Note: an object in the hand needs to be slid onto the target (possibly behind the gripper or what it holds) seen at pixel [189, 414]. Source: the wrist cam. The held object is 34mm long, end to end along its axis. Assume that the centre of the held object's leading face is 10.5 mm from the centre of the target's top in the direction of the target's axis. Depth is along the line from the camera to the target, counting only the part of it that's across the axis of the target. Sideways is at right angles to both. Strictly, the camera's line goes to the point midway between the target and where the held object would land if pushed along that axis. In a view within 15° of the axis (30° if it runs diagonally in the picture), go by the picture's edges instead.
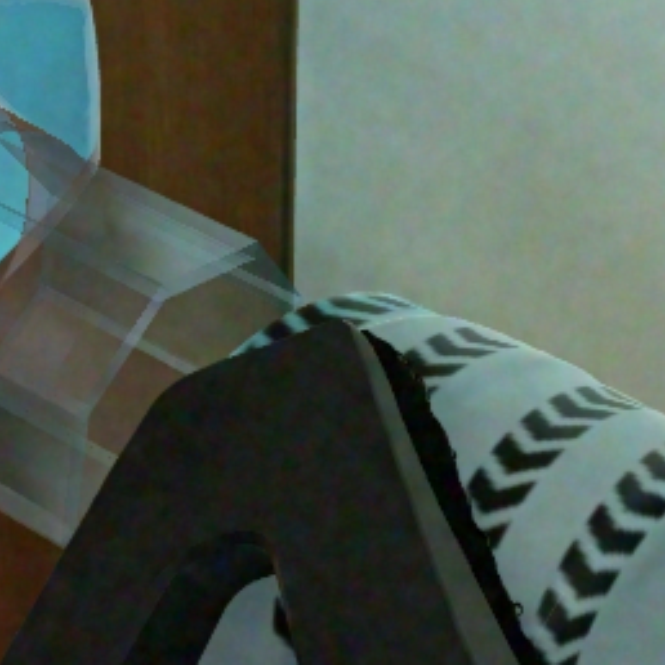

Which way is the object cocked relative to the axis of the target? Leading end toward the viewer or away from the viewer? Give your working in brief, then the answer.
If it were straight, the object would be seen about 65° from end-on
It's seen about 46° from end-on
Its back end leans 65 - 46 = 19° toward the viewer, so its leading end points away from the viewer
=> away
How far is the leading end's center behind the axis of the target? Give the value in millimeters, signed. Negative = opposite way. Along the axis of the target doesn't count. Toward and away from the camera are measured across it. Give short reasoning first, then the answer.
Leading end at [312, 508], target at [189, 414]
Gap along the axis ≈ 10.5 mm
Pushed straight on, it lands at [198, 446]
Its miss has a component of 23.9 px away from the viewer
Scale that way ≈ 6.86 px/mm
Offset = 23.9 / 6.86 = 3.5 mm
=> +3.5
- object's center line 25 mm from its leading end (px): [567, 653]
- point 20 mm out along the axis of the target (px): [417, 537]
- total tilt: 19°
